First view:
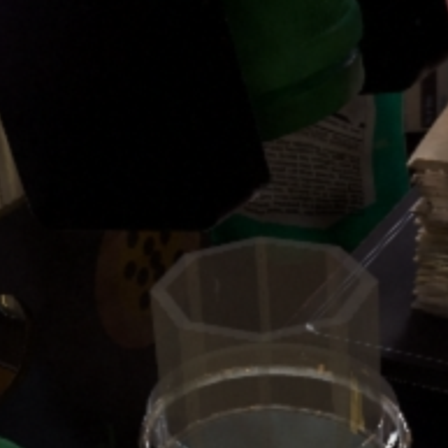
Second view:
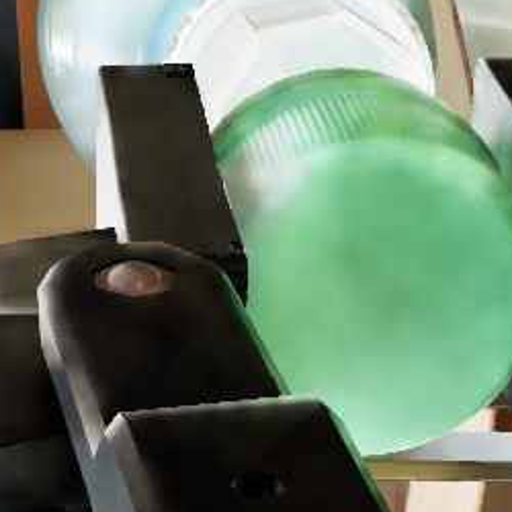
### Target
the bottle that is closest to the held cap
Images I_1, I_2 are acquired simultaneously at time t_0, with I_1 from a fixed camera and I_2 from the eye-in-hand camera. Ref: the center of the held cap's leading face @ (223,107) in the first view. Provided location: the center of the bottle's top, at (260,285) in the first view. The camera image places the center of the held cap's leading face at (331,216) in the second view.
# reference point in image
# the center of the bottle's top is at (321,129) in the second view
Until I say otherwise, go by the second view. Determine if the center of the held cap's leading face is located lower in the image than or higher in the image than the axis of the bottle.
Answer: lower
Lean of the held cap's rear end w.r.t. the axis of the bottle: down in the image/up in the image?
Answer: down
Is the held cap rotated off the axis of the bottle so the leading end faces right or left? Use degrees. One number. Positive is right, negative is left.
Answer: -1.7
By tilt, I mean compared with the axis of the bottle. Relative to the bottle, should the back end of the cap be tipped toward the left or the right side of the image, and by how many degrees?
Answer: Toward the left side, 1.7 degrees
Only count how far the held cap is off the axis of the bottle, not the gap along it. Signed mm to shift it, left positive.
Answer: -1 mm
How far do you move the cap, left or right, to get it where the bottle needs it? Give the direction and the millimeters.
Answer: 1 mm right
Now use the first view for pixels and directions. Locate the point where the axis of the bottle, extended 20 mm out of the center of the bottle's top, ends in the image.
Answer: (248,95)
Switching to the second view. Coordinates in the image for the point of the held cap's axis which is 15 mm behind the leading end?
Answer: (364,287)
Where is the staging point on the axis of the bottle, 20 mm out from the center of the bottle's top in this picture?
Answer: (356,175)
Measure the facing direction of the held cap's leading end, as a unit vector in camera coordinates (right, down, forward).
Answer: [-0.01, -0.42, 0.91]
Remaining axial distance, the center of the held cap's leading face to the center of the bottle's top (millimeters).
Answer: 18 mm
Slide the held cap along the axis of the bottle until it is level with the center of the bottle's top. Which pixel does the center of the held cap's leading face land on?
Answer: (303,173)
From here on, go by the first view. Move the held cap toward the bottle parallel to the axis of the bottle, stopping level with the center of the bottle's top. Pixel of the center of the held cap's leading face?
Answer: (235,270)
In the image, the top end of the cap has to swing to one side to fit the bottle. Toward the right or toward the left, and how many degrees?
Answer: Toward the right, 7.2°
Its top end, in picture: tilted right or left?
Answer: left
